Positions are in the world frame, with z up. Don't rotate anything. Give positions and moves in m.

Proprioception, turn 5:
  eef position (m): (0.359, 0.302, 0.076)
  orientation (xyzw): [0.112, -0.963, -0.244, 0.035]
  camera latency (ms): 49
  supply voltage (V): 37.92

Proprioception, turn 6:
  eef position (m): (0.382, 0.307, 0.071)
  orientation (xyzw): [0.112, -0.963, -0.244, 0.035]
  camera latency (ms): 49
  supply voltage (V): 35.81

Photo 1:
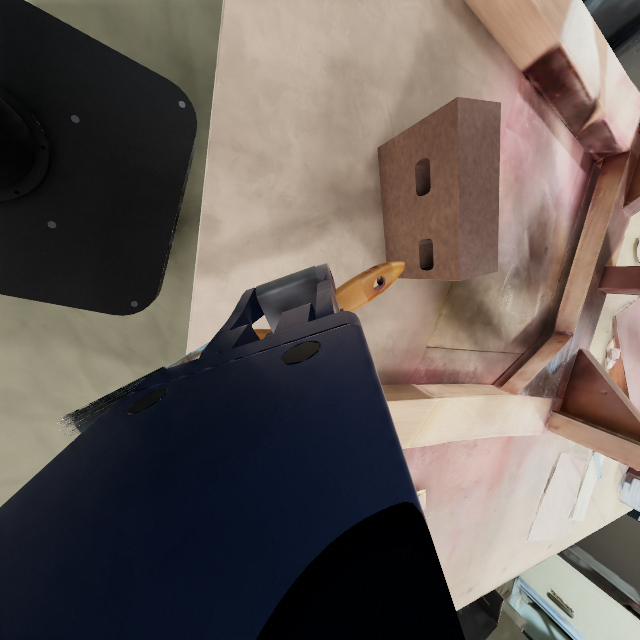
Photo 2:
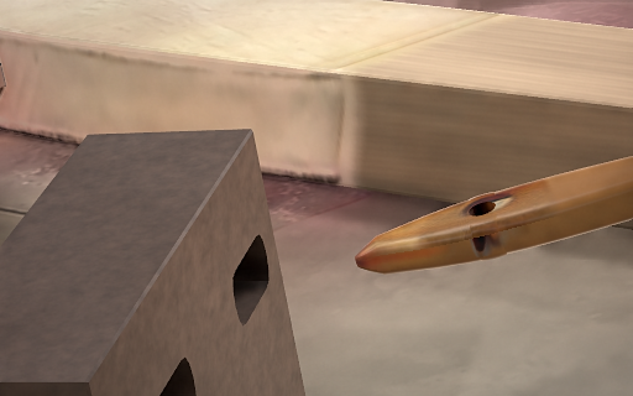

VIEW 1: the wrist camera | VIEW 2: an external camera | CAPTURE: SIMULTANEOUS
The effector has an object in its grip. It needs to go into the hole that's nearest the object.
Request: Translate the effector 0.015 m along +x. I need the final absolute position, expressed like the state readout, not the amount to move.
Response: (0.397, 0.307, 0.071)
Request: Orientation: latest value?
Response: [0.112, -0.963, -0.244, 0.035]
